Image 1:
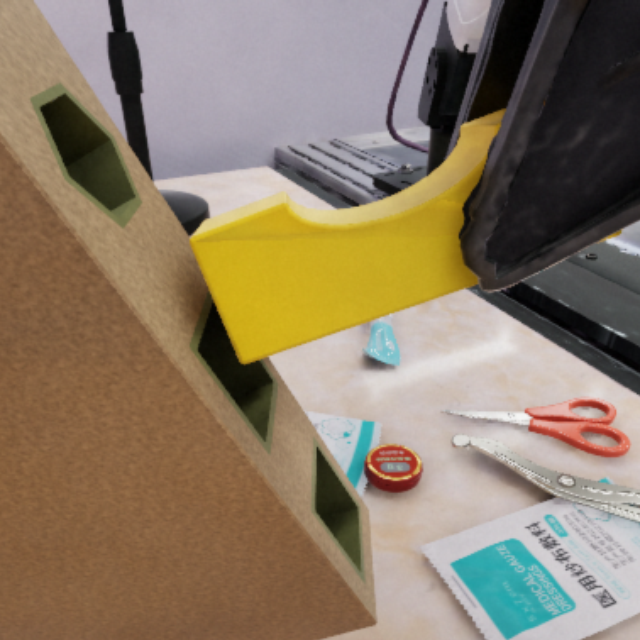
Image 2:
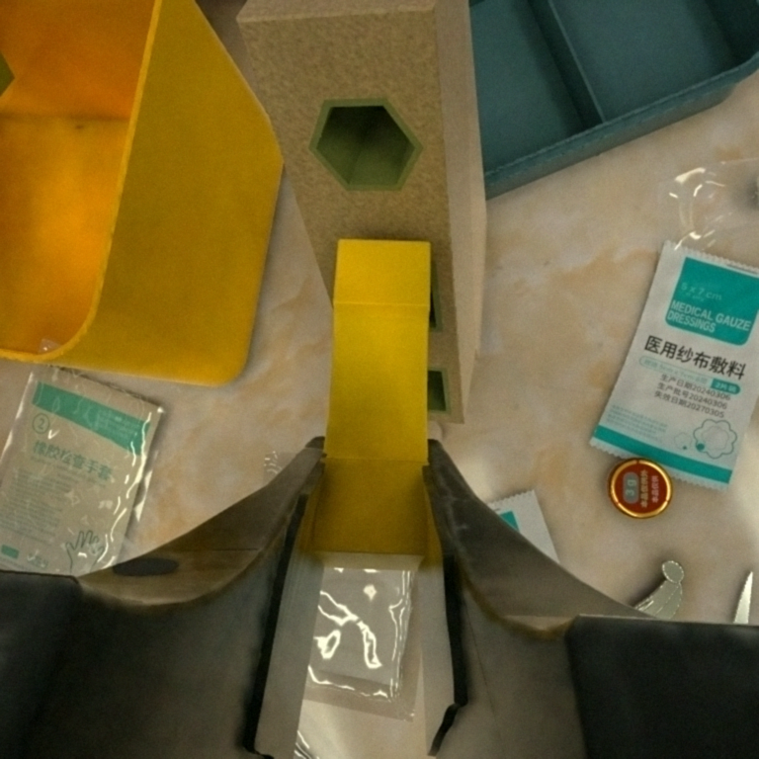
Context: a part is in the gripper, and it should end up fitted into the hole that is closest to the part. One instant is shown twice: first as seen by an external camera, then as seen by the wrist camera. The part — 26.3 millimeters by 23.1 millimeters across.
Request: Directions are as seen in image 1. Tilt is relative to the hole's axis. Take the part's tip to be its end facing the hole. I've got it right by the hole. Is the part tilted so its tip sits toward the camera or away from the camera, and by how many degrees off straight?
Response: Tip toward the camera, 11°

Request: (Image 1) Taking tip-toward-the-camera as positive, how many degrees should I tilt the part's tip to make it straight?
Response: -11 degrees

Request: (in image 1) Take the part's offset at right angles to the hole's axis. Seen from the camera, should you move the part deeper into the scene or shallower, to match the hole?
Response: Deeper

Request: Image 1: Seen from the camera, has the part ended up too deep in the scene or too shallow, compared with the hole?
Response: Too shallow

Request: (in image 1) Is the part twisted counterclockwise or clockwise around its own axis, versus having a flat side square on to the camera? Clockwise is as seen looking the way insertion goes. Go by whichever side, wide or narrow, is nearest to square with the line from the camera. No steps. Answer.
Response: Counterclockwise

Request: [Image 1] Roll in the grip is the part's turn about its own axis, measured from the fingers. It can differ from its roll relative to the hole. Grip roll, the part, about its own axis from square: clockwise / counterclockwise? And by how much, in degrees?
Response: 0°

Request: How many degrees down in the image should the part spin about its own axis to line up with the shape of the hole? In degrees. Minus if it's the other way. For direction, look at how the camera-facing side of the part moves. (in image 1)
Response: 10

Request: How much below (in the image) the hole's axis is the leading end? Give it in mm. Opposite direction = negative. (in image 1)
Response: -16.5

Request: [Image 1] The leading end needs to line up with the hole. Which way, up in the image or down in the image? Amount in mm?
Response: Down, 16.5 mm
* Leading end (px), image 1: [220, 291]
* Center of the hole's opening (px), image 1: [240, 367]
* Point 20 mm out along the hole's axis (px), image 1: [319, 333]
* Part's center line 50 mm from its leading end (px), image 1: [454, 207]
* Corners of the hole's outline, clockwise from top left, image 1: [215, 294], [273, 381], [265, 443], [197, 350]
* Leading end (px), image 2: [383, 269]
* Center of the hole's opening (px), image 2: [394, 297]
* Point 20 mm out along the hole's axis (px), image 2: [380, 350]
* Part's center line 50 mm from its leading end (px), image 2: [376, 445]
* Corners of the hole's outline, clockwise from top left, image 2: [347, 263], [429, 266], [436, 327], [363, 323]
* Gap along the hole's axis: 5.9 mm
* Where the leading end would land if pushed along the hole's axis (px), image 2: [388, 253]
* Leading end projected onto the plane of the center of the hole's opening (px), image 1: [196, 302]

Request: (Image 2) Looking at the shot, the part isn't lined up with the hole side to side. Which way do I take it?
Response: Right

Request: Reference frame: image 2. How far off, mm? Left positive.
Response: 4.8 mm
